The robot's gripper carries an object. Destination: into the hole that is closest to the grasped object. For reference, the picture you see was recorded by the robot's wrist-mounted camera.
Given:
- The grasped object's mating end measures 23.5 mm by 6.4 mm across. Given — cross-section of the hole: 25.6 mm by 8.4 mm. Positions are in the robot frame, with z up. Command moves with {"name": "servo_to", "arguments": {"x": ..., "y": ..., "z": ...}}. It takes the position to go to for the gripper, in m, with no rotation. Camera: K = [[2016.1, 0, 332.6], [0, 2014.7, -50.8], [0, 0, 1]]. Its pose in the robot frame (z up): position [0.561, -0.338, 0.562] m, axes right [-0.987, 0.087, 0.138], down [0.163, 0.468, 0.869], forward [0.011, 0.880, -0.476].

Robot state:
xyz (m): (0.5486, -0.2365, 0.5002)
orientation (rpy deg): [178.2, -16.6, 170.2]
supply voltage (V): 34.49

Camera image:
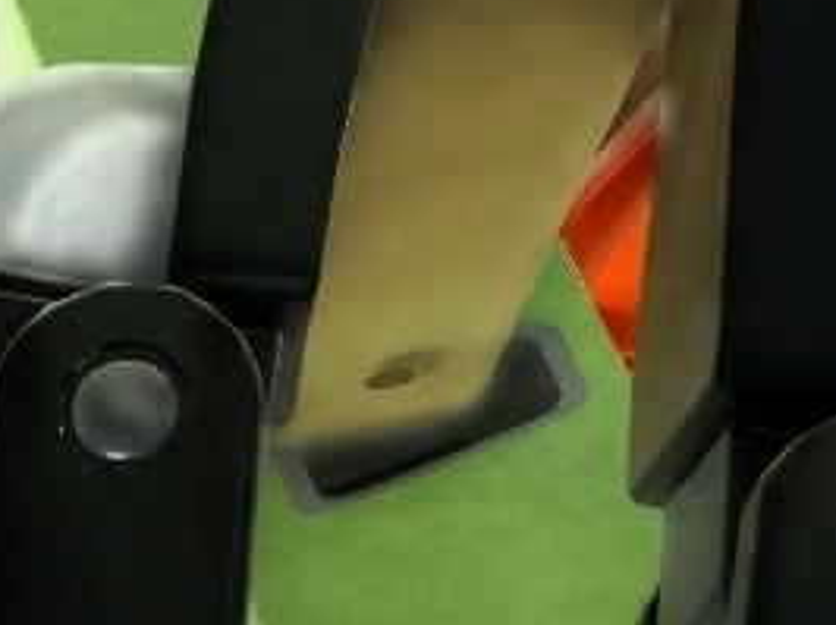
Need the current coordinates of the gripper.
(0.5486, -0.2365, 0.5002)

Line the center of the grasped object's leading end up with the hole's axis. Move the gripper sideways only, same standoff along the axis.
{"name": "servo_to", "arguments": {"x": 0.5413, "y": -0.2351, "z": 0.5017}}

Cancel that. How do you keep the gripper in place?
{"name": "servo_to", "arguments": {"x": 0.5486, "y": -0.2365, "z": 0.5002}}
